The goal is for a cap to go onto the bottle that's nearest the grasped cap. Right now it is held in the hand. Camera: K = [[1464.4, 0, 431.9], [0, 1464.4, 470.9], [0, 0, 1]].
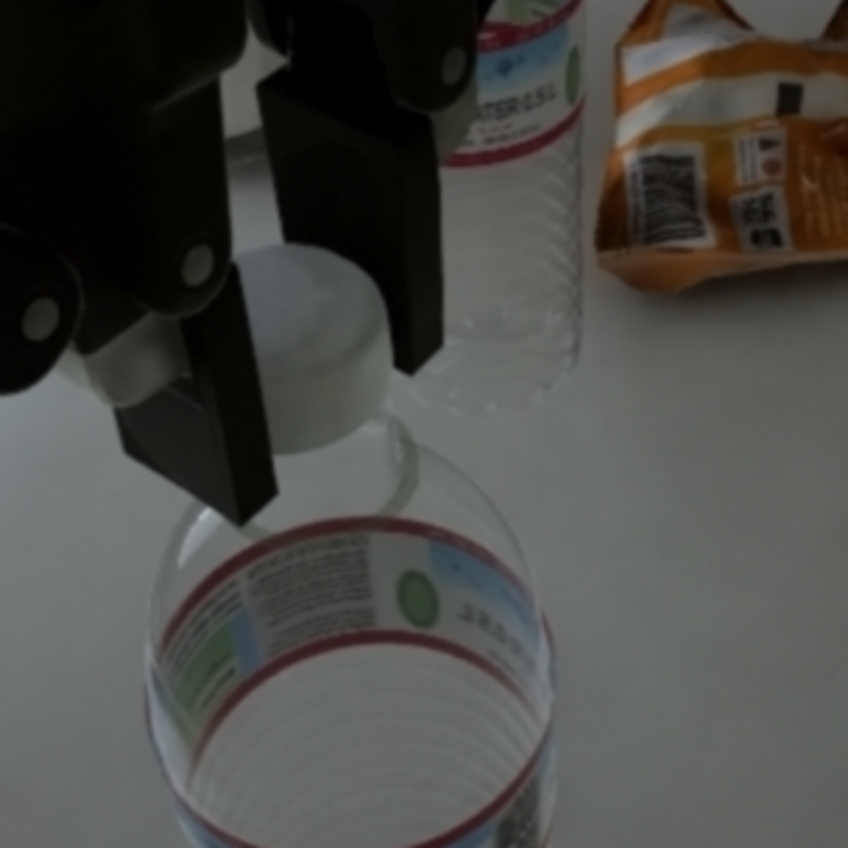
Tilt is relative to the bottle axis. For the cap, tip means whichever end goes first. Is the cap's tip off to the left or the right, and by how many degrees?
The left, 2°

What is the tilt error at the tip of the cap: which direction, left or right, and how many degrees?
Left, 2°

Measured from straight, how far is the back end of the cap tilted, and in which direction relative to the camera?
2°, toward the camera

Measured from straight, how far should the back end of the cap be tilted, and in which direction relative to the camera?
2°, away from the camera

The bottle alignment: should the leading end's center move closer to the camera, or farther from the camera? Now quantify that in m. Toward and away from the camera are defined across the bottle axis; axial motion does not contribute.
0.0054 m closer

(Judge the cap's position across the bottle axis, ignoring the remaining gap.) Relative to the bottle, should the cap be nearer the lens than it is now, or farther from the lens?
Nearer
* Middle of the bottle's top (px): (305, 414)
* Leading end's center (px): (283, 376)
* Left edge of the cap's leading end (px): (174, 395)
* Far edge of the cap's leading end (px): (270, 304)
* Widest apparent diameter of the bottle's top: 175 px
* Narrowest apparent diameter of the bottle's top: 122 px
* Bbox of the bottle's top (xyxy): [218, 355, 391, 478]
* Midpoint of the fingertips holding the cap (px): (294, 402)
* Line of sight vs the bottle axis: 46°
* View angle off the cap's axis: 46°
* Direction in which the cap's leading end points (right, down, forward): [0.04, 0.66, 0.75]
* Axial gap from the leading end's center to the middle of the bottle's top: 0.0022 m
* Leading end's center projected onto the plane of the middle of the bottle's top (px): (286, 388)
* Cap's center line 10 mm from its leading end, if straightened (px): (272, 318)
